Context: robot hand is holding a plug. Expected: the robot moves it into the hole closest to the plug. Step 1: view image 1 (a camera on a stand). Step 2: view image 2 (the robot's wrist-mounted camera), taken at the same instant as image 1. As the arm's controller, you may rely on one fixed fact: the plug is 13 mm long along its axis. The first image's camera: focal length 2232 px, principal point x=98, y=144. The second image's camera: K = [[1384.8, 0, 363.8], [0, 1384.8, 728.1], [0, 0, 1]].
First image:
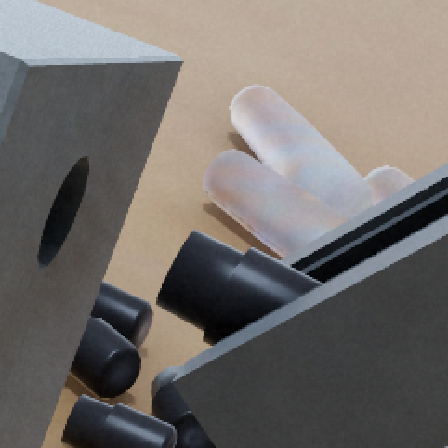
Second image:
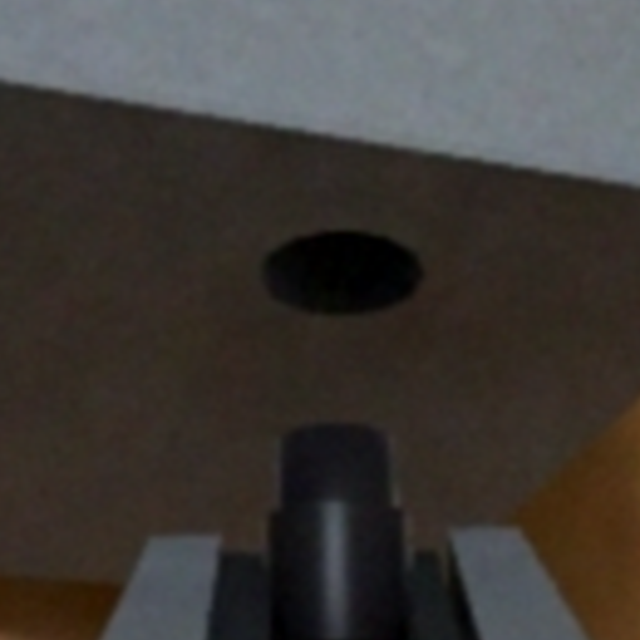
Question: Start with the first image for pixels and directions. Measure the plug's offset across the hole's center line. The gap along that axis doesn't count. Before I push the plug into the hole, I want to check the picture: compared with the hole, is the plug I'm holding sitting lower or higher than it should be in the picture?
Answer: lower

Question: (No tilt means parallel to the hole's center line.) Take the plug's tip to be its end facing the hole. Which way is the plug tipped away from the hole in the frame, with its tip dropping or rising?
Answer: rising

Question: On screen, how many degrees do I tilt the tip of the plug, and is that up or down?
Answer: 5.5°, down

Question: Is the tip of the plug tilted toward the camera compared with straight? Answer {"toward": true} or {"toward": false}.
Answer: {"toward": true}

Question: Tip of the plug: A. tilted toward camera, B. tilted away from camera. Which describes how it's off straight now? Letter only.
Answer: A
